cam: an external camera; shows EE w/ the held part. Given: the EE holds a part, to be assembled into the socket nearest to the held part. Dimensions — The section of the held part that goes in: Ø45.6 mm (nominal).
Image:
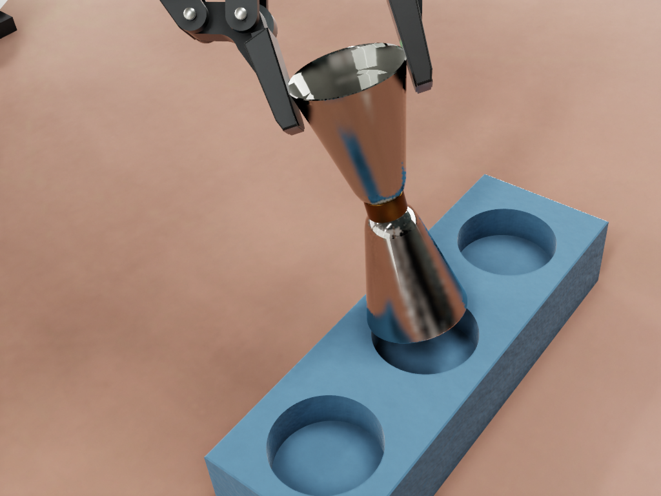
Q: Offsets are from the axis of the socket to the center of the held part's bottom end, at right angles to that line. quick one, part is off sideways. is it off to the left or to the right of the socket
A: to the left

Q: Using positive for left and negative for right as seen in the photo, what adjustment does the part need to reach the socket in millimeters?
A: -3.4 mm

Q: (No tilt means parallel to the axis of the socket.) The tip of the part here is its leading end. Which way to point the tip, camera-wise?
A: Away from the camera.

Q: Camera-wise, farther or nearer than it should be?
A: Farther

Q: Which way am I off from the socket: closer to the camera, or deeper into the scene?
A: Deeper into the scene.

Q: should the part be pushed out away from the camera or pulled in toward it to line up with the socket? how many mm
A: pulled in toward the camera, 6.7 mm

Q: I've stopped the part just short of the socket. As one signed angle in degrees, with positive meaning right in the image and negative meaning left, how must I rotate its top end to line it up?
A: 12°
